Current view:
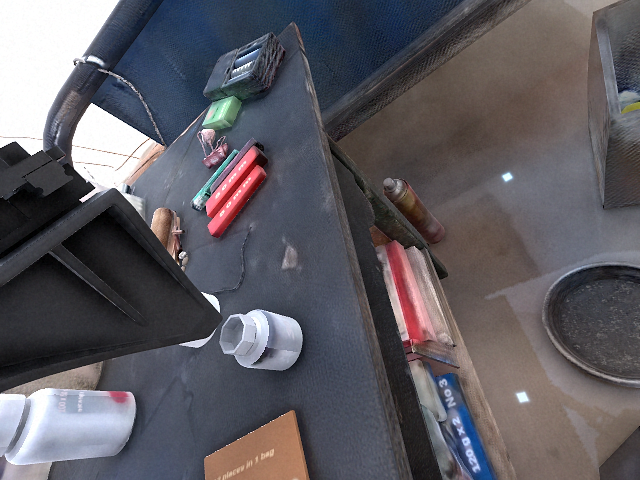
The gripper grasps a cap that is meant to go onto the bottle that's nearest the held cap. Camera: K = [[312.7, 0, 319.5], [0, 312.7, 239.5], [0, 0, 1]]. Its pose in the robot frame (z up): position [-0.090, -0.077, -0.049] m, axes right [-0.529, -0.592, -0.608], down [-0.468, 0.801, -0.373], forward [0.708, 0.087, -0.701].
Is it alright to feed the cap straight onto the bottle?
Not yet. Move the cap 3.3 mm down in the image and 7.2 mm toward the camera. Then slide it straight on.

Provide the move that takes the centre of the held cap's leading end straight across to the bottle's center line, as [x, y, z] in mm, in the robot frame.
[-7.8, -1.3, 0.0]

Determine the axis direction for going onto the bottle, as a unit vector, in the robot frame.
[0.00, 0.00, -1.00]

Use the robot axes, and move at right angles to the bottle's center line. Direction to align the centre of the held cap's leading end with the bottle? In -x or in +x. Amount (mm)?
-x, 7.8 mm

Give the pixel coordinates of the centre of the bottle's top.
(232,333)

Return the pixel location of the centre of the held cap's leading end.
(205,321)

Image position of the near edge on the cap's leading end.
(219,323)

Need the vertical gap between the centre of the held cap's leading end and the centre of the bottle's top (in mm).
13.3 mm

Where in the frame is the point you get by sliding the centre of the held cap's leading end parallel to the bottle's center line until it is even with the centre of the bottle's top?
(226,325)
